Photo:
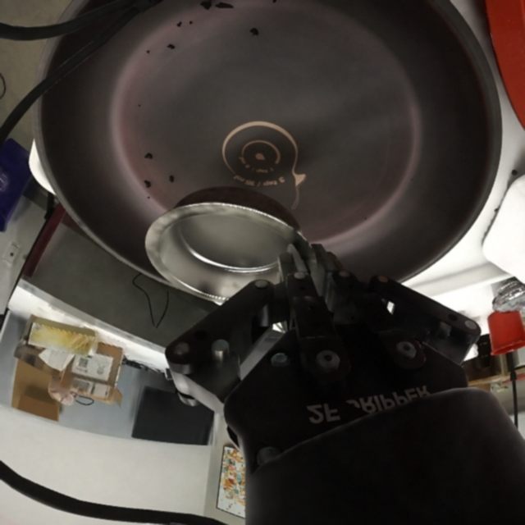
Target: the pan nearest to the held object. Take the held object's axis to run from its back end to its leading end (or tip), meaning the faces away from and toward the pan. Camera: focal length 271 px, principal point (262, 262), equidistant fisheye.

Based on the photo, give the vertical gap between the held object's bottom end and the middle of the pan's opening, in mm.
11.0
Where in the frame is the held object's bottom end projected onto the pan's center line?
(247, 223)
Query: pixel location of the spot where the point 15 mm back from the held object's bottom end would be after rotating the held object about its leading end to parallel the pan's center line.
(231, 254)
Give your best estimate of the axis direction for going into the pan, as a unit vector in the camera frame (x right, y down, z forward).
[0.10, -0.85, 0.52]
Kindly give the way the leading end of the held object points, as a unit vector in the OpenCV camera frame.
[0.10, -0.82, 0.57]
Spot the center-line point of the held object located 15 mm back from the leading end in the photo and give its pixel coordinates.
(231, 253)
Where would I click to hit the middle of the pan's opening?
(250, 210)
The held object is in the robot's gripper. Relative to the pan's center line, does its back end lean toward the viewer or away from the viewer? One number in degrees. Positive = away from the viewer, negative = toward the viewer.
-3
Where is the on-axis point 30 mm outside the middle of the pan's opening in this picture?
(243, 250)
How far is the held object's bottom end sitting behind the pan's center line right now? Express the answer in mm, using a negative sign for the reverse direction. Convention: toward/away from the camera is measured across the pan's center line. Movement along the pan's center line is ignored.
13.2
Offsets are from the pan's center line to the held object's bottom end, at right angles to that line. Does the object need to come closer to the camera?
Yes.
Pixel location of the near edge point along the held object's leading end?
(243, 186)
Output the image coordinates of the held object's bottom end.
(235, 234)
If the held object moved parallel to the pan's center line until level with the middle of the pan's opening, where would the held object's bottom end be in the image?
(237, 221)
